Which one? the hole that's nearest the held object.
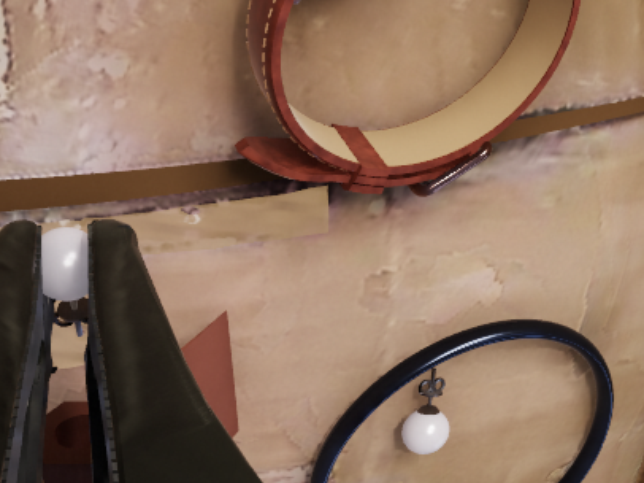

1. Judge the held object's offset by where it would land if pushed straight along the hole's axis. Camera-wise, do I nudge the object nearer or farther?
farther

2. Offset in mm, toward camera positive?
1.6 mm

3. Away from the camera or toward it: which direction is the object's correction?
Away from the camera.

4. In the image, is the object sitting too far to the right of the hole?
Yes

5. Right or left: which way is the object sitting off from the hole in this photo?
right

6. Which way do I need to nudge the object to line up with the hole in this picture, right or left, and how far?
Left, 2.4 mm

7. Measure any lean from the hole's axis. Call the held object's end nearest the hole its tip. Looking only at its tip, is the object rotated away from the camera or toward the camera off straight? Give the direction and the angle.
Away from the camera, 15°

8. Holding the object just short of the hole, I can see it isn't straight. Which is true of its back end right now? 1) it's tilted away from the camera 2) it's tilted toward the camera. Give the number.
2

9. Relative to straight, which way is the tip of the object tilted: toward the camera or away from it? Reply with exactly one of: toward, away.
away
